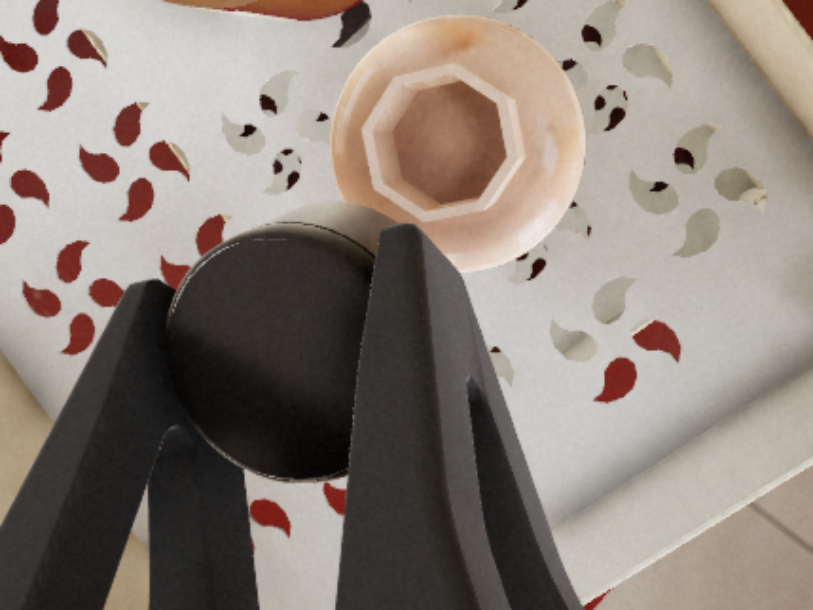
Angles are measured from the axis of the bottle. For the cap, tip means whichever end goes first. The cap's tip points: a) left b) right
b
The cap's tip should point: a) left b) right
a
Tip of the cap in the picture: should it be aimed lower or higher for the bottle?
lower
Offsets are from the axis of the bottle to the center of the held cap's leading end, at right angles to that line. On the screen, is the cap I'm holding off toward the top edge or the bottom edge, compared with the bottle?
bottom
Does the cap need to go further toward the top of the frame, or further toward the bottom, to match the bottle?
Further toward the top
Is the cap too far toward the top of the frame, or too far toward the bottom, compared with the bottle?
Too far toward the bottom
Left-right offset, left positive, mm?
7.3 mm
